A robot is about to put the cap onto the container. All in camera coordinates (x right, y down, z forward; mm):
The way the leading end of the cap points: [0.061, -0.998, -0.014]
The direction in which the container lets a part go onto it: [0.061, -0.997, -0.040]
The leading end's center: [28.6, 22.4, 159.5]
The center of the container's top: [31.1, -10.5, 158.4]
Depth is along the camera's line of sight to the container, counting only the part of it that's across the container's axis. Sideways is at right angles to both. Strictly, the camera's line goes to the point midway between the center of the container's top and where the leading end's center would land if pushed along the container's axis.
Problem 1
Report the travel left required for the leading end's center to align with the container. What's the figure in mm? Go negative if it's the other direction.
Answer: -0.4
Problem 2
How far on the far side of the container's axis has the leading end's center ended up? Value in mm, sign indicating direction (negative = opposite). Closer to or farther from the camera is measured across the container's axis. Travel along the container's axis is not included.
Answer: -0.3
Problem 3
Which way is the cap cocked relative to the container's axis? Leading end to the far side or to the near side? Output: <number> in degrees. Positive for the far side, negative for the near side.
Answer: 1
